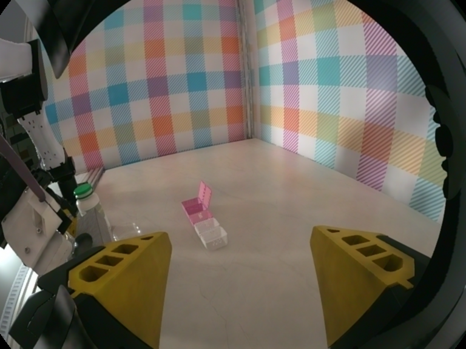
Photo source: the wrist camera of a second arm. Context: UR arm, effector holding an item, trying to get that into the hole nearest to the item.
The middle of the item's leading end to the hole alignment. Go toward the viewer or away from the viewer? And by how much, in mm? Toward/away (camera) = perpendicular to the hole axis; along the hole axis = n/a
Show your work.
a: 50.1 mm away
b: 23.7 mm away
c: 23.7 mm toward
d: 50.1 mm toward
Leading end at x=66, y=248, hole at x=81, y=246
Gap along the axis ≈ 3.1 mm
Pushed straight in, it lands at x=67, y=249
Its miss has a component of 10.2 px away from the viewer
Scale that way ≈ 0.43 px/mm
Offset = 10.2 / 0.43 = 23.7 mm
Answer: c
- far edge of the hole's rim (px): x=73, y=241
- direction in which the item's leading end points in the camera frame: [0.09, 0.73, 0.68]
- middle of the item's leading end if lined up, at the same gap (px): x=79, y=245
